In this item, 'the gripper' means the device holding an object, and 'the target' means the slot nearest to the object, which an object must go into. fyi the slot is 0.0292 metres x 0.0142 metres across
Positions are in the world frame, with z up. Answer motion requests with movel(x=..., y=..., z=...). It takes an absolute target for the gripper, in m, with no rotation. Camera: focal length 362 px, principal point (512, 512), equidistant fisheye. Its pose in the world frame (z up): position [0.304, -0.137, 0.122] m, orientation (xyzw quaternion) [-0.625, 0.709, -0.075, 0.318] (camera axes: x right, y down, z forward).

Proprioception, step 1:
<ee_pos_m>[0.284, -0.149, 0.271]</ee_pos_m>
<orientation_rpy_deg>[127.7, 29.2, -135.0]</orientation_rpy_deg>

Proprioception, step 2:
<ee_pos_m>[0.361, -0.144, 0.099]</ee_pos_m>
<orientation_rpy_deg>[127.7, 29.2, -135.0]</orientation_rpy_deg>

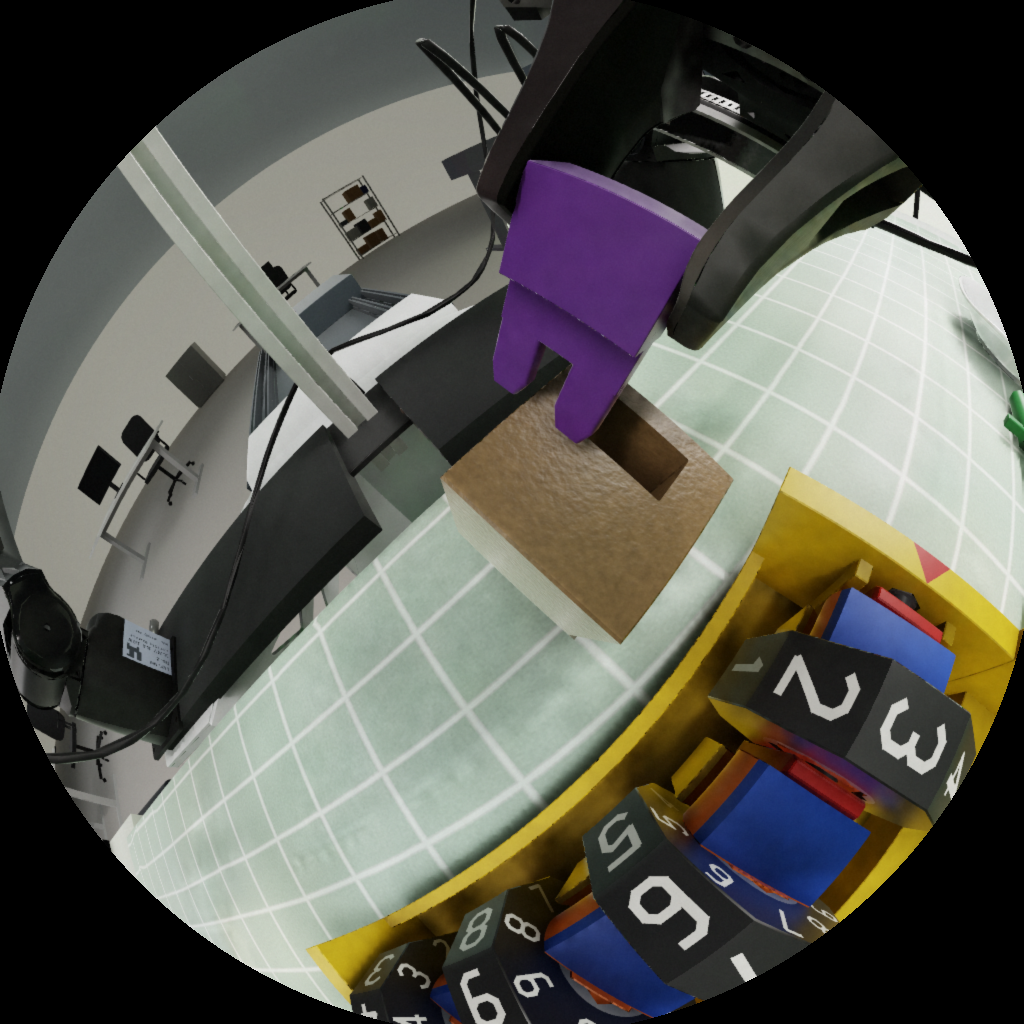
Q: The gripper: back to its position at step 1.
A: movel(x=0.284, y=-0.149, z=0.271)

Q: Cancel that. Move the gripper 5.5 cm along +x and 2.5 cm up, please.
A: movel(x=0.416, y=-0.144, z=0.124)

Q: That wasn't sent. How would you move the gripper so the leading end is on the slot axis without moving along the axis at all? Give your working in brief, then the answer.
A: Now at [0.361, -0.144, 0.099]
Move by [-0.004, -0.018, -0.009]
x: 0.361 - 0.004 = 0.357
y: -0.144 - 0.018 = -0.162
z: 0.099 - 0.009 = 0.090
Answer: movel(x=0.357, y=-0.162, z=0.090)
